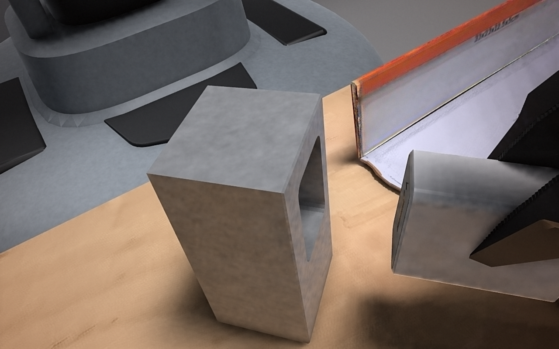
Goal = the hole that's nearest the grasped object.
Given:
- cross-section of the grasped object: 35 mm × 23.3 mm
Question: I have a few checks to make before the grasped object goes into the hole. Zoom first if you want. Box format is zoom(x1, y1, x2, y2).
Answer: zoom(279, 50, 559, 330)
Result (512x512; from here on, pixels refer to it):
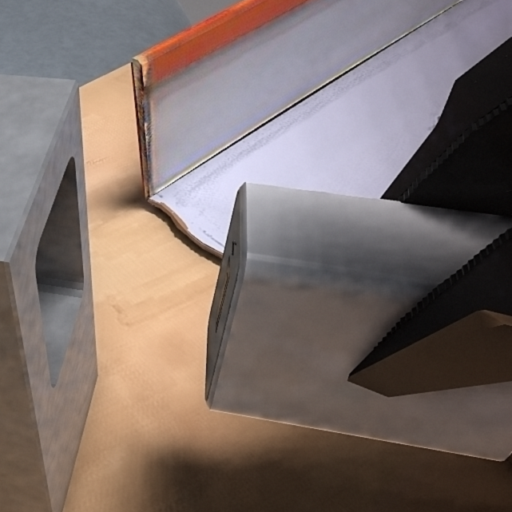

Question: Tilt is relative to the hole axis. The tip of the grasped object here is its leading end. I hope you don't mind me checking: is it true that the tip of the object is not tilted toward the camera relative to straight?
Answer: No

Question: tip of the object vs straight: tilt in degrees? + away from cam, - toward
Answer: -7°

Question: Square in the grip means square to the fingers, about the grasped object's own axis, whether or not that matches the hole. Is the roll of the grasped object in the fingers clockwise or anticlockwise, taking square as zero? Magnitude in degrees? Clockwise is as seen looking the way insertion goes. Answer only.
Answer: Clockwise, 8 degrees

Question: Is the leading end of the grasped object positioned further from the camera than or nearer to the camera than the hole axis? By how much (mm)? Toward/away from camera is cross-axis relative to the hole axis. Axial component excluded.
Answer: Further, 3.1 mm

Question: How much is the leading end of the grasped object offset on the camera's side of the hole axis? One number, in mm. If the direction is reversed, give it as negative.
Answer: -3.1

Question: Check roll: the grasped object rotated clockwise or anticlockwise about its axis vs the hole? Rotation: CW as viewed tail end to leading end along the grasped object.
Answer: Clockwise

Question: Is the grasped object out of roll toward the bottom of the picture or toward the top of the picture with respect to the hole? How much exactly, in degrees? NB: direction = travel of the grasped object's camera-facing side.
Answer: Up, 8 degrees

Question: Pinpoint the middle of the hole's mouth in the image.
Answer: [62, 276]

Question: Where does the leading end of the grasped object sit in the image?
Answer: [220, 296]

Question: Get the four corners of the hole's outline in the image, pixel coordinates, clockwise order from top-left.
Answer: [73, 146], [84, 289], [52, 396], [33, 257]

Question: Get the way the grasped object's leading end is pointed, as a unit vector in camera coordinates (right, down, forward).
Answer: [-0.97, -0.14, 0.18]

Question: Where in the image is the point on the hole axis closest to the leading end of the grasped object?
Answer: [220, 299]

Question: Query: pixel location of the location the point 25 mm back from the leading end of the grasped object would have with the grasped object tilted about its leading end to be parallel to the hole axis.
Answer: [382, 320]

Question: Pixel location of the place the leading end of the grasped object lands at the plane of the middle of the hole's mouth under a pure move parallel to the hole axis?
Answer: [67, 274]
